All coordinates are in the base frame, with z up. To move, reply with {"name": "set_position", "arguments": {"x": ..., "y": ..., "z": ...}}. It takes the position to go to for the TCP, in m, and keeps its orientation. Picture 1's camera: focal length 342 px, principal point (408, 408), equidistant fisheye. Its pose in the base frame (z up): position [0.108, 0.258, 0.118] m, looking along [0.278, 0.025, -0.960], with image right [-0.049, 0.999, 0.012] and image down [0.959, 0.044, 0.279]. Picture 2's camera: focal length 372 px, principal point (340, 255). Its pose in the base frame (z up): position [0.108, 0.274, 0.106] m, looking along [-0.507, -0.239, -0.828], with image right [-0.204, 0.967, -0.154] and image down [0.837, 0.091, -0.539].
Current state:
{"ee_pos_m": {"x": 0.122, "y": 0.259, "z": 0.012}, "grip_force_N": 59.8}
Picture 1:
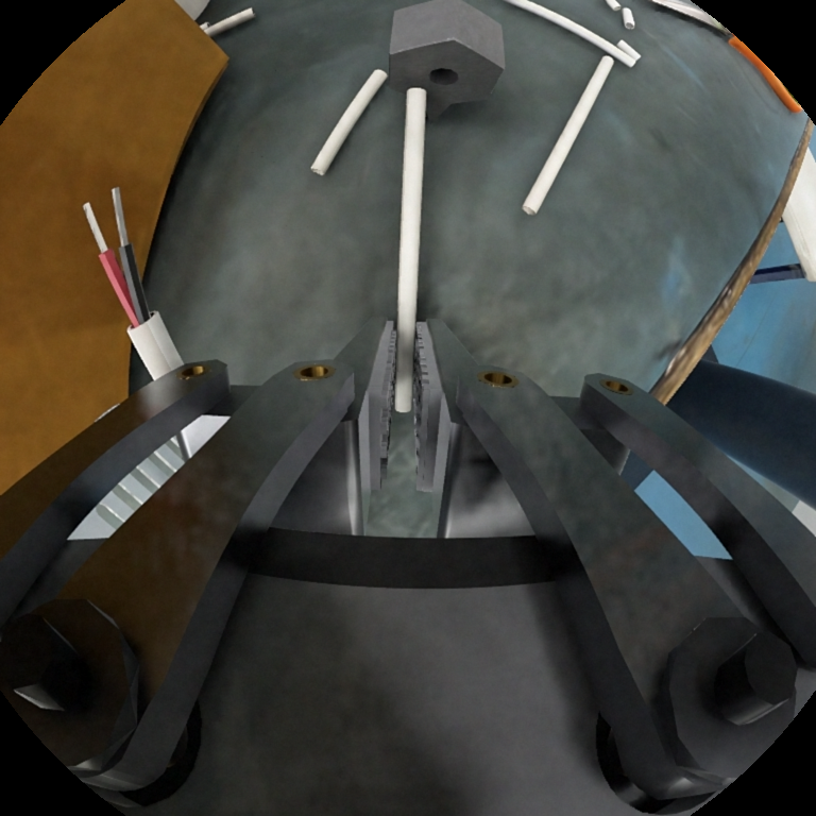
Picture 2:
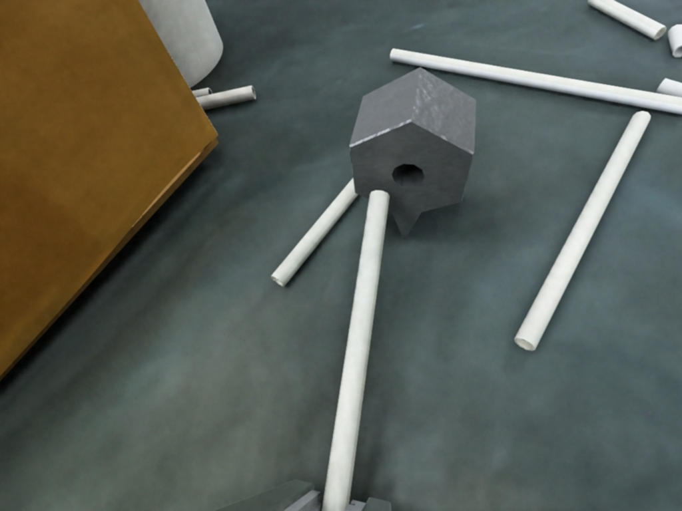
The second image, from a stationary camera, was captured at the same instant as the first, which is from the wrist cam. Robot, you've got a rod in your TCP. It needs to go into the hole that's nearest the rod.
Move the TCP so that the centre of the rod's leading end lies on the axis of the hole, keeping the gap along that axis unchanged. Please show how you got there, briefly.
Now at {"x": 0.122, "y": 0.259, "z": 0.012}
Move by {"x": 0.000, "y": 0.007, "z": 0.004}
x: 0.122 + 0.000 = 0.122
y: 0.259 + 0.007 = 0.266
z: 0.012 + 0.004 = 0.016
=> {"name": "set_position", "arguments": {"x": 0.122, "y": 0.266, "z": 0.016}}
